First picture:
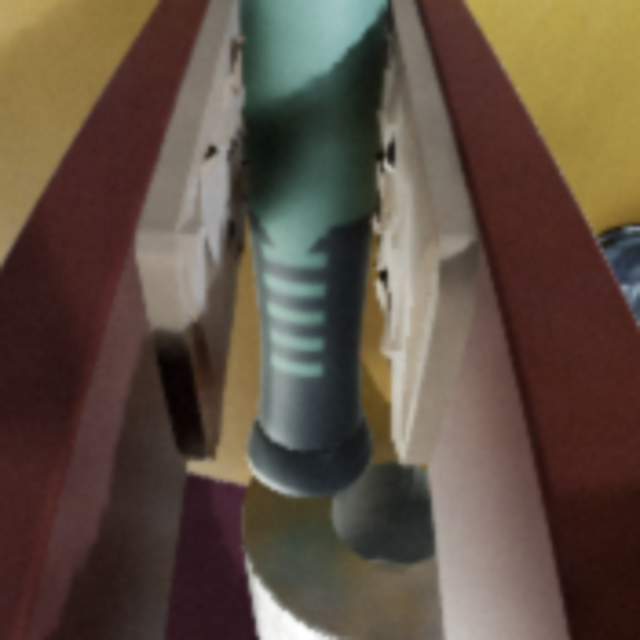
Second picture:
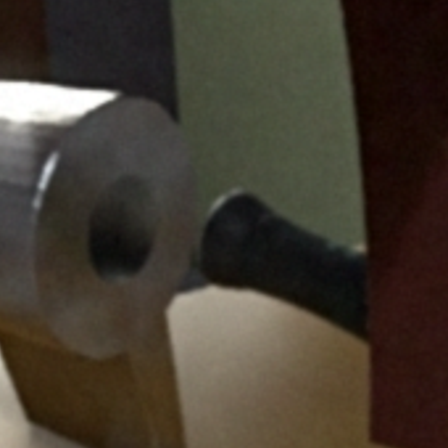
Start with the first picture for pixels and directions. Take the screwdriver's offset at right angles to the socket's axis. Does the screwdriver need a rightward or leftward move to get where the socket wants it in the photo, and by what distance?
Rightward, 11.1 mm
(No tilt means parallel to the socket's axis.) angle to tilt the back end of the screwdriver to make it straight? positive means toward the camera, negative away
+9°
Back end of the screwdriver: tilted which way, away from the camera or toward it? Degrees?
Away from the camera, 9°
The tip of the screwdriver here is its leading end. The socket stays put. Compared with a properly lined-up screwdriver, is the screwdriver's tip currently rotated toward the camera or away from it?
The tip is rotated 9° toward the camera.
